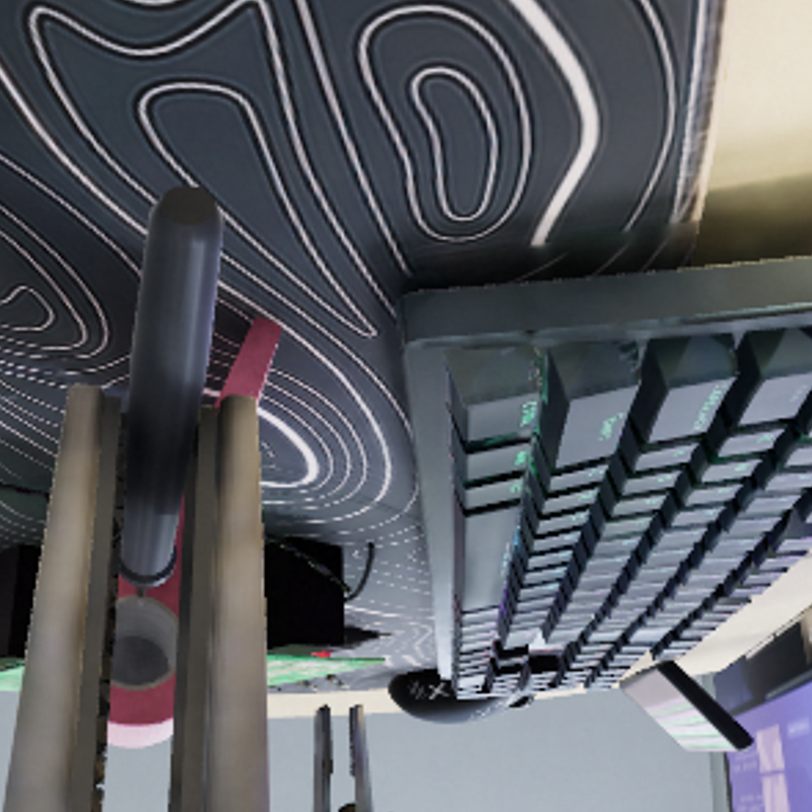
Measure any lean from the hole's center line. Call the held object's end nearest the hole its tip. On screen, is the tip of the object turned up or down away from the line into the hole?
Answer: down
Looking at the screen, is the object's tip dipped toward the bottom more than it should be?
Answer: Yes
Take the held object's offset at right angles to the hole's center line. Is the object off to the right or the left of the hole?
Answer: It's off to the right.
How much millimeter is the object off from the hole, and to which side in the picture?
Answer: 0.8 mm to the right
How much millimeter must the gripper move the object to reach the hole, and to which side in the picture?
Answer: 0.8 mm to the left
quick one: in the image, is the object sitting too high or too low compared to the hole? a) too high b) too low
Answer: a
